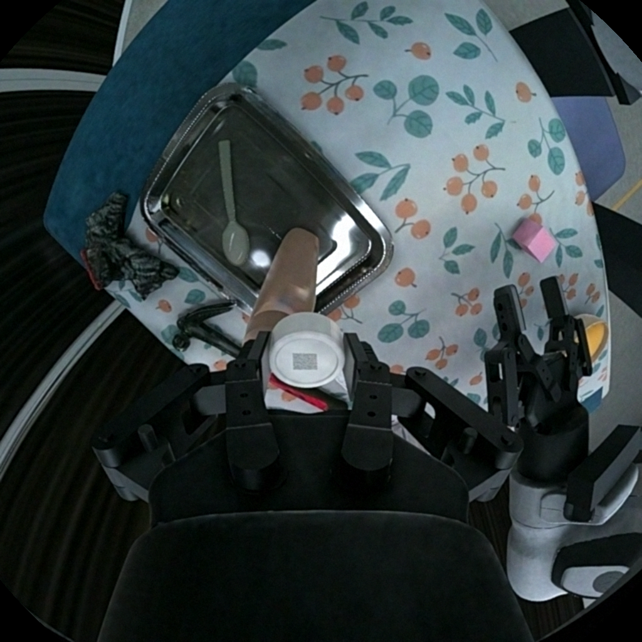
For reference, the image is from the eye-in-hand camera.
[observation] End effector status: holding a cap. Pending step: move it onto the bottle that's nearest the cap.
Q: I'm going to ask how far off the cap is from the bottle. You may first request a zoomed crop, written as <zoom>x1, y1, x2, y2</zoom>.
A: <zoom>220, 250, 420, 450</zoom>
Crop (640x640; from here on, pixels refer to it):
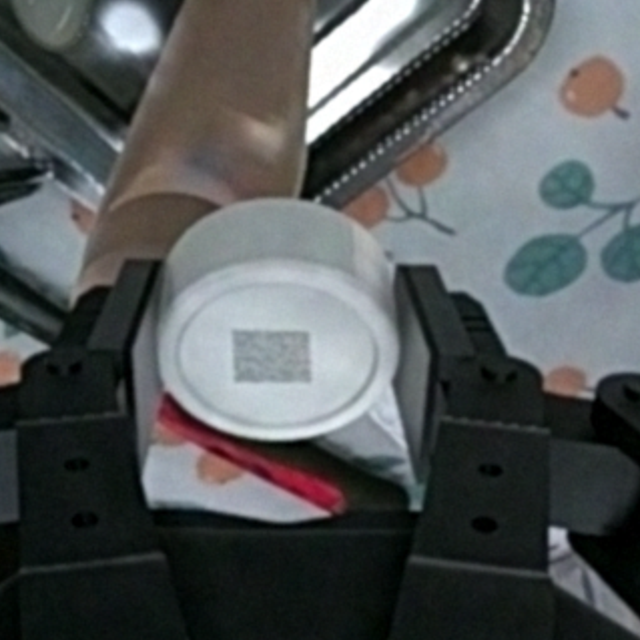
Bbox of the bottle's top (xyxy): [70, 246, 257, 391]
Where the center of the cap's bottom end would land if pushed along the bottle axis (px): (278, 280)
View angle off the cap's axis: 40 deg
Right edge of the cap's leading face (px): (388, 306)
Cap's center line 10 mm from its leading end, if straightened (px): (273, 328)
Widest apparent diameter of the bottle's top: 191 px
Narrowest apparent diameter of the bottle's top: 142 px
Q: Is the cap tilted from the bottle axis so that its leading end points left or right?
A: Left
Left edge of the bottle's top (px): (69, 306)
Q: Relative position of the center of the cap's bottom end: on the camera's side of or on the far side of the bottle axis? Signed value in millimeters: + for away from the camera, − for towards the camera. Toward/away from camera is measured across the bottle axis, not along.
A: -15.0
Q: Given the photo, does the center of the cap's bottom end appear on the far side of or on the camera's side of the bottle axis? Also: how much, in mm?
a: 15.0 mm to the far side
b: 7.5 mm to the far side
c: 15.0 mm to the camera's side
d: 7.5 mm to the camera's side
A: c
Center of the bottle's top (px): (163, 323)
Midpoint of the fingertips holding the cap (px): (279, 325)
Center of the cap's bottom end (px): (276, 292)
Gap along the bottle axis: 3.6 mm
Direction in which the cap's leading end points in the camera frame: [-0.04, -0.58, 0.81]
